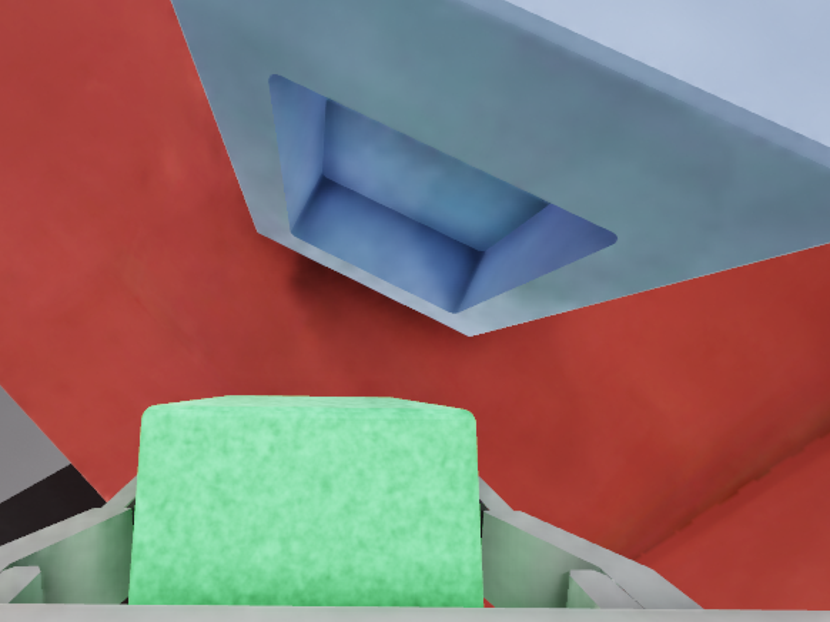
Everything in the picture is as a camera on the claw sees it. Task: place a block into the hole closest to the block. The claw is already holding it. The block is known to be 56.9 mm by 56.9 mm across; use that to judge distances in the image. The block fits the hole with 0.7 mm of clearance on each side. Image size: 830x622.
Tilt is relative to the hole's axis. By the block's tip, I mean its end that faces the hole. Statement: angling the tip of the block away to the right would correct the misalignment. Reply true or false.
true
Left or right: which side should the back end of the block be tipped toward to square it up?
Left
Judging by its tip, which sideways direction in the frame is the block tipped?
Left
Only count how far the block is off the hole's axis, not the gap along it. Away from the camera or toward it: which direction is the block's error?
Away from the camera.
